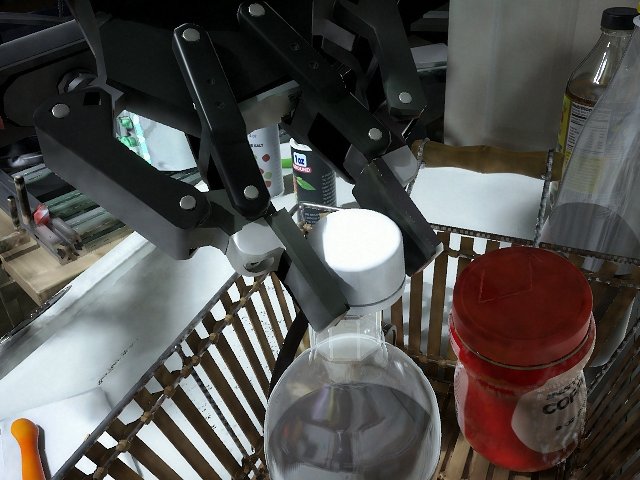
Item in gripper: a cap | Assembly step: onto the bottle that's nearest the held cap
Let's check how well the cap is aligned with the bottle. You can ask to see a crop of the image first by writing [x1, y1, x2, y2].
[270, 170, 440, 340]
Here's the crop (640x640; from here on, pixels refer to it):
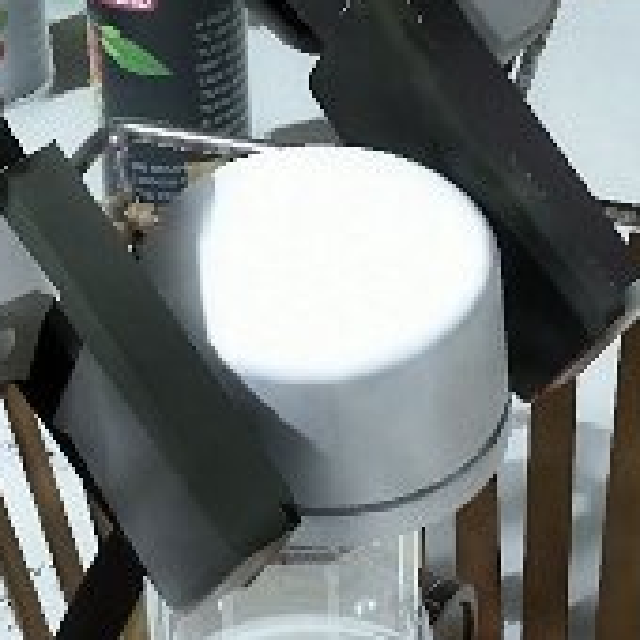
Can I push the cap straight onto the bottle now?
No. Swing the cap's top 8° further from the camera, pivoting on its bottom. Shift the cap 5 mm to the left and 1 mm nearer to the camera. Then guide it straight on.
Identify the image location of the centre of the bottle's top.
x=281, y=486
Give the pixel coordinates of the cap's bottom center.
x=333, y=418
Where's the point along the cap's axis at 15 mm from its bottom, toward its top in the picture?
x=323, y=292
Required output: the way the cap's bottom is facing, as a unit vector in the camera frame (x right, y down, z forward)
[0.09, 0.76, 0.64]
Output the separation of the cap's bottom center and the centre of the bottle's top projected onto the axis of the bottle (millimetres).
7
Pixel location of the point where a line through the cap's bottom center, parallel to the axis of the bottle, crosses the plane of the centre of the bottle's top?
x=335, y=478
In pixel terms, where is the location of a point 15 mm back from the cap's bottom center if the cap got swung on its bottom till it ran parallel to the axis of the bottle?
x=328, y=278
